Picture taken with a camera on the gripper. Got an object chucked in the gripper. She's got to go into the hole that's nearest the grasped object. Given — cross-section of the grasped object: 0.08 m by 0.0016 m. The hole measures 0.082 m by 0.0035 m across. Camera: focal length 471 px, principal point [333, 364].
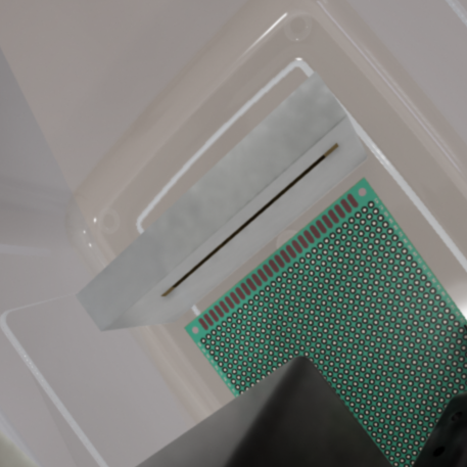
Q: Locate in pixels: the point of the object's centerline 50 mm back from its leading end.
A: [356, 378]
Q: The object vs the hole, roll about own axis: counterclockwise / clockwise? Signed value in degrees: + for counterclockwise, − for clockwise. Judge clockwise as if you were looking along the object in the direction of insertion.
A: 1
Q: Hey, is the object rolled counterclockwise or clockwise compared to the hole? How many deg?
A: Counterclockwise, 1 degree
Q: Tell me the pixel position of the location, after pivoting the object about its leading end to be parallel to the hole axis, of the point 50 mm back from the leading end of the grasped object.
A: [355, 379]
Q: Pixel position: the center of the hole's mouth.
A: [244, 225]
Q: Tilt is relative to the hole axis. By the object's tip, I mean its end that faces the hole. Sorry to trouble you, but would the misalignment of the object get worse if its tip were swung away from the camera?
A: No
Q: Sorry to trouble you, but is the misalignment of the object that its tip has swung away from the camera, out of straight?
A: No
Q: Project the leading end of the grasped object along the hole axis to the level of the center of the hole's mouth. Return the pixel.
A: [225, 198]
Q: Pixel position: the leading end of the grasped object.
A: [268, 257]
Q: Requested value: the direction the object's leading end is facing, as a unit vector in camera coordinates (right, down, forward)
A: [-0.59, -0.81, -0.03]
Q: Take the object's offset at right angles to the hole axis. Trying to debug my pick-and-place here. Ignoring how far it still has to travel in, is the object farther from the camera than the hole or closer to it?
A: Closer
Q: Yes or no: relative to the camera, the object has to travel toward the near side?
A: No
